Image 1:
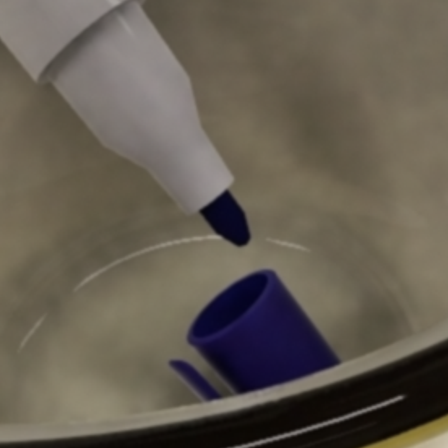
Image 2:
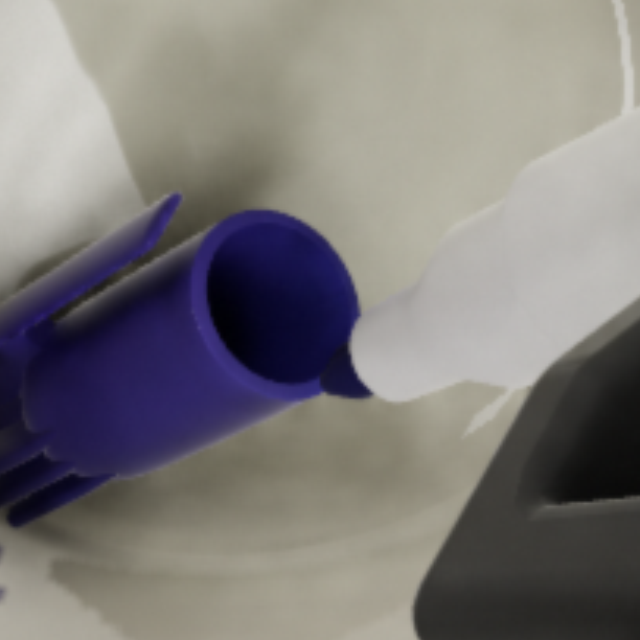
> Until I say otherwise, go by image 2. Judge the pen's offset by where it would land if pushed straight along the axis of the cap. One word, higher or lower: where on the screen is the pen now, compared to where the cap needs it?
lower
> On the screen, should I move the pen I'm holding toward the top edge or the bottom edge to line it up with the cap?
top
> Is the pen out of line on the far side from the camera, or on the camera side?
On the camera side, 5 mm.
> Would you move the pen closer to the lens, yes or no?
No
